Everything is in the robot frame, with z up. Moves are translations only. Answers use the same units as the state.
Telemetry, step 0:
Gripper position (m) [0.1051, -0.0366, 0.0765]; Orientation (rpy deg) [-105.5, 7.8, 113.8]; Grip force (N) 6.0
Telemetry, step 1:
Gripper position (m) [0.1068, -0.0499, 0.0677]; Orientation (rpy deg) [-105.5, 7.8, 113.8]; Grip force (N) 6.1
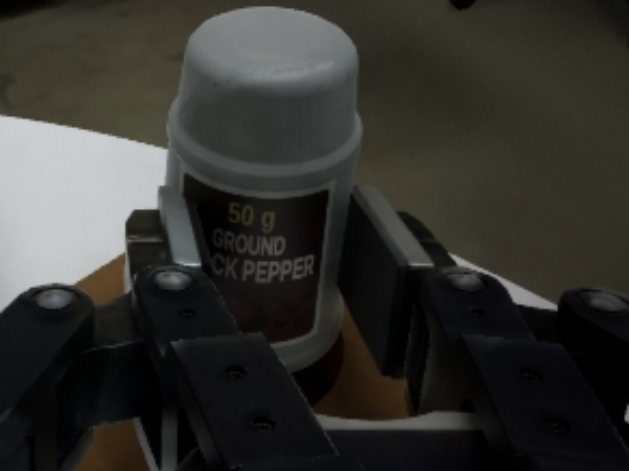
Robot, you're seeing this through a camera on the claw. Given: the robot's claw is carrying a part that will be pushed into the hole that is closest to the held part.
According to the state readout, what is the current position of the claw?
[0.1068, -0.0499, 0.0677]
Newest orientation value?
[-105.5, 7.8, 113.8]
